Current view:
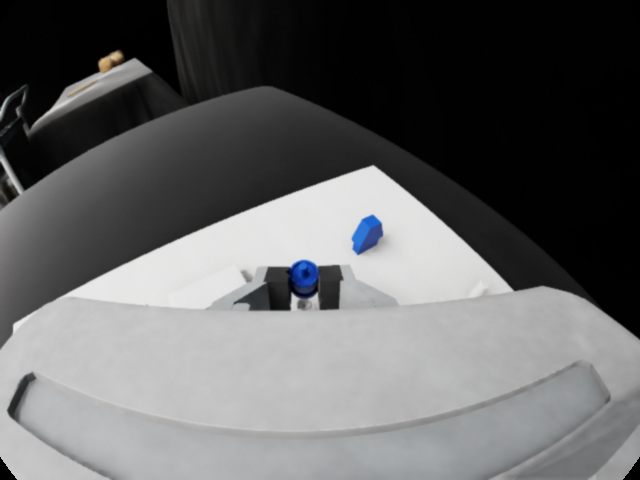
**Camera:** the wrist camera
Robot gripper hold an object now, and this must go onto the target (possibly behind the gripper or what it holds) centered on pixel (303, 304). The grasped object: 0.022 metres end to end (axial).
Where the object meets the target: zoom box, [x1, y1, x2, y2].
[260, 240, 360, 340]
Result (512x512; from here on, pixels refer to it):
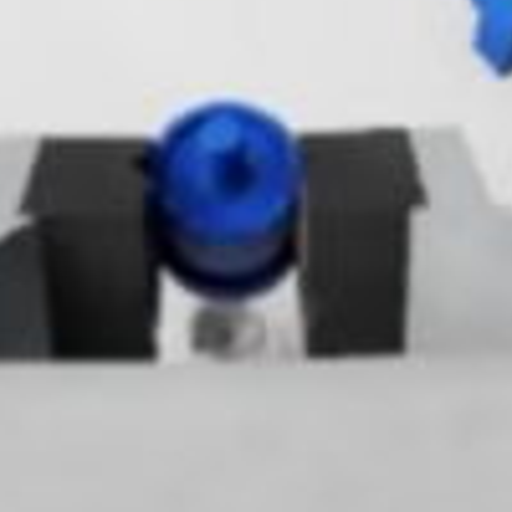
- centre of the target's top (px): (223, 329)
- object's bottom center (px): (228, 233)
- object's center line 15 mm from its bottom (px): (225, 166)
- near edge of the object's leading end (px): (229, 305)
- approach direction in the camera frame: [-0.04, 0.65, 0.76]
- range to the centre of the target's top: 14.2 cm
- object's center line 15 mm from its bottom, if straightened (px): (228, 142)
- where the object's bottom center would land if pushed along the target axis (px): (229, 310)
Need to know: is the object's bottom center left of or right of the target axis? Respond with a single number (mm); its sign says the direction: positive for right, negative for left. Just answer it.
0.6
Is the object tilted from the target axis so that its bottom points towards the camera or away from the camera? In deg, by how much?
9° away
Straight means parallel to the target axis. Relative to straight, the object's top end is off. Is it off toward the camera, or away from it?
toward
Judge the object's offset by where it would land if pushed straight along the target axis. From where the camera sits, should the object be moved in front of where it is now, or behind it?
in front
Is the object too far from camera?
Yes
